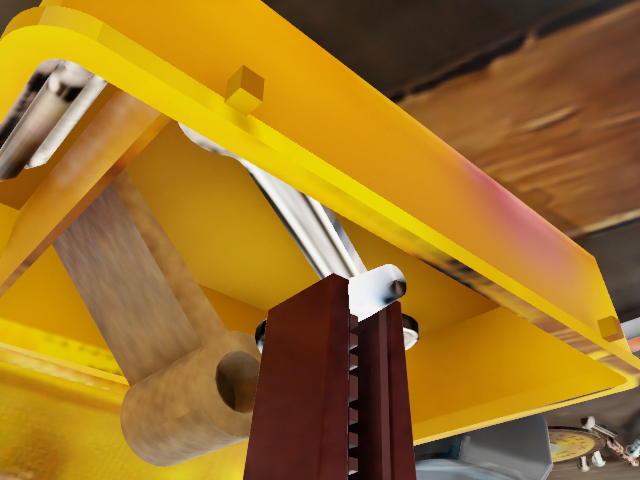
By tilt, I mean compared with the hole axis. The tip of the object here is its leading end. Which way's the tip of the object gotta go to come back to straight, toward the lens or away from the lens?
Toward
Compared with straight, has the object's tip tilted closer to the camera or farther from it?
Farther from the camera.
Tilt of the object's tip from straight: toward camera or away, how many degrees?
Away, 4°
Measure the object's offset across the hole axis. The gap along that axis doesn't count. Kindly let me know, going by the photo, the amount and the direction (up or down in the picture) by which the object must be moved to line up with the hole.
Down, 5.5 mm
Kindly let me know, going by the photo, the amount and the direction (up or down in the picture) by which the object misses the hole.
Up, 5.5 mm
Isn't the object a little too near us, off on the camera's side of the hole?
No
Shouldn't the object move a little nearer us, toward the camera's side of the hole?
Yes
